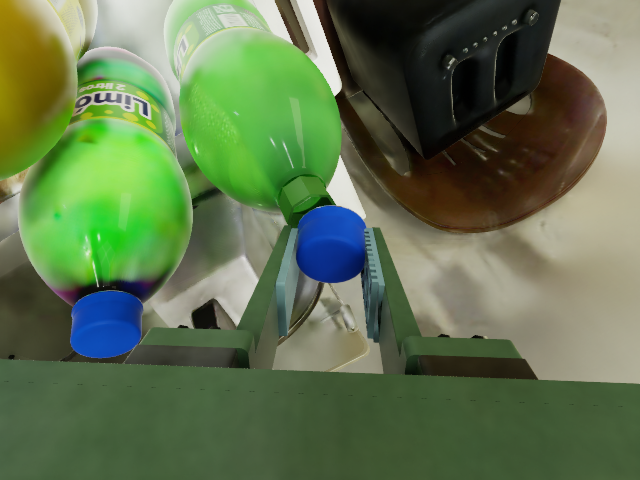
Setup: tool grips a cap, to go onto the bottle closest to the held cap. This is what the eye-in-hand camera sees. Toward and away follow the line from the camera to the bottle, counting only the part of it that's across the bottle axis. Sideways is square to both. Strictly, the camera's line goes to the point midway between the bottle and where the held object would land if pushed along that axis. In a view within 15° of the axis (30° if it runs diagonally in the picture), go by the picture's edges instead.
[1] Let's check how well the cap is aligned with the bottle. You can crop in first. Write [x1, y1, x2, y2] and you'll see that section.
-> [270, 150, 400, 280]
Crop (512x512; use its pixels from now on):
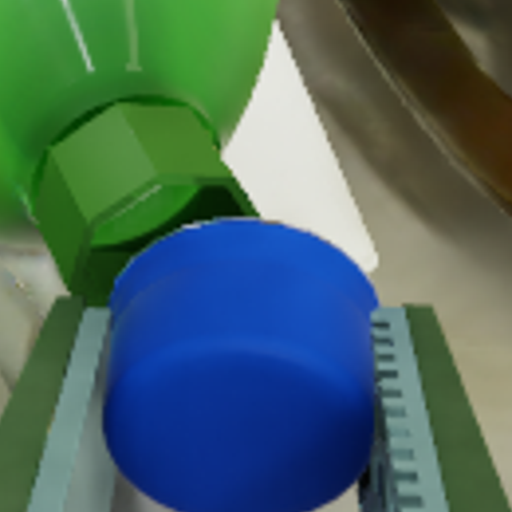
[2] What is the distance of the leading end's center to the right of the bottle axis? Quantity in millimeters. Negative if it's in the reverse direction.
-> 3.7
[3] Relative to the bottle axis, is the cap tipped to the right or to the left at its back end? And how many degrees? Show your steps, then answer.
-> Leading end at (244, 325)
10 mm back along its center line: (241, 387)
If it were straight, that would be at (278, 383)
The difference has a component of 33.9 px to the left
At about 9.11 px/mm, that's 33.9 / 9.11 = 3.7 mm
Its back end leans asin(3.7 / 10) = 22° that way, so its leading end points to the right
Final answer: 22 deg left
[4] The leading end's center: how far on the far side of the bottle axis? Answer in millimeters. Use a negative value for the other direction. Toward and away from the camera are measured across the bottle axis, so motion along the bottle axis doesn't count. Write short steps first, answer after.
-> Leading end at (244, 325), bottle at (168, 257)
Gap along the axis ≈ 12.0 mm
Pushed straight on, it lands at (206, 261)
Its miss has a component of 21.9 px further from the camera
Scale that way ≈ 5.99 px/mm
Offset = 21.9 / 5.99 = 3.7 mm
Final answer: 3.7
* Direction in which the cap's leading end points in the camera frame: [0.05, -0.70, 0.71]
